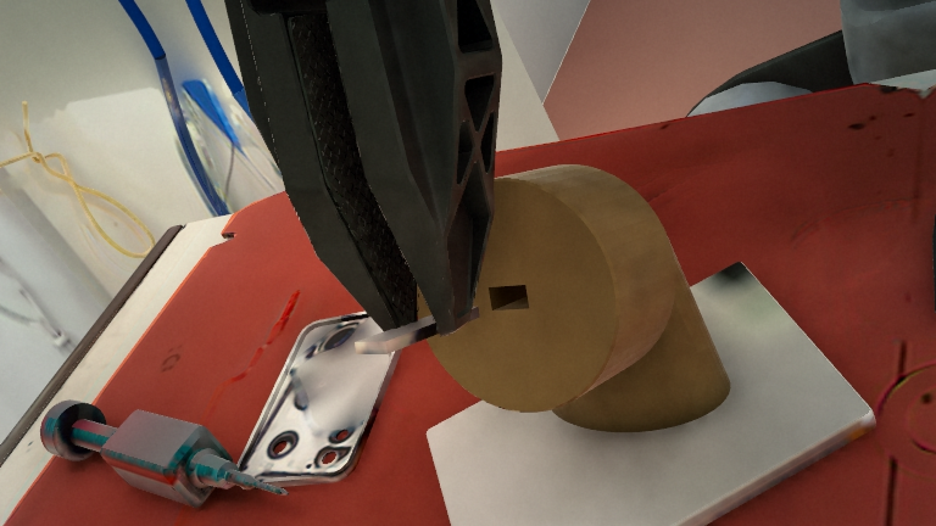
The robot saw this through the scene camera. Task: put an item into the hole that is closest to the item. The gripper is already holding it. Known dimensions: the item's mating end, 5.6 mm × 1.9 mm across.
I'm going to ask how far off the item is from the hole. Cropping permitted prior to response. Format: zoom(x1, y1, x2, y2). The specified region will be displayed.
zoom(360, 230, 580, 450)
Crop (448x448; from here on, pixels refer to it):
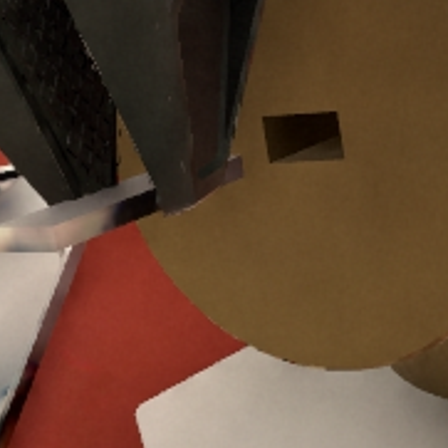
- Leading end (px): [223, 163]
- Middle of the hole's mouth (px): [302, 137]
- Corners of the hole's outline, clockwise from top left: [261, 116], [337, 111], [344, 159], [269, 163]
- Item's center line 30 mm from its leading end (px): [25, 237]
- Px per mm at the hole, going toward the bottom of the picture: 11.0
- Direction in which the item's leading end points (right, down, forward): [0.49, -0.14, 0.86]
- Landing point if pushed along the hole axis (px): [304, 132]
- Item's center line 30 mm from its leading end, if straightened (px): [4, 249]
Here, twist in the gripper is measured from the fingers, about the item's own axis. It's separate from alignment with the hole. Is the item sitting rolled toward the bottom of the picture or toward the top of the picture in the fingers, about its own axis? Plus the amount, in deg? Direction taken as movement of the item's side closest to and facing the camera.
Down, 1.8 degrees
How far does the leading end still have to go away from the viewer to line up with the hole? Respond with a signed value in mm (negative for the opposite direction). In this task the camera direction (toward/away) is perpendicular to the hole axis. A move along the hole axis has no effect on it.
0
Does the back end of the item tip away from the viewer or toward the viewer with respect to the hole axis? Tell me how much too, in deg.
Toward, 4.5 degrees
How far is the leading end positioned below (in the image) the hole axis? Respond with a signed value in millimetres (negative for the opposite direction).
0
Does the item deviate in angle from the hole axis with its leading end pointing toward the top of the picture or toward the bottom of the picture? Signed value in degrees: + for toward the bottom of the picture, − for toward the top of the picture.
+0.6
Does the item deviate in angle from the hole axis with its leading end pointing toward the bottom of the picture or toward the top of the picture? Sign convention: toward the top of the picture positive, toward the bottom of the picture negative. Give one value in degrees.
-0.6
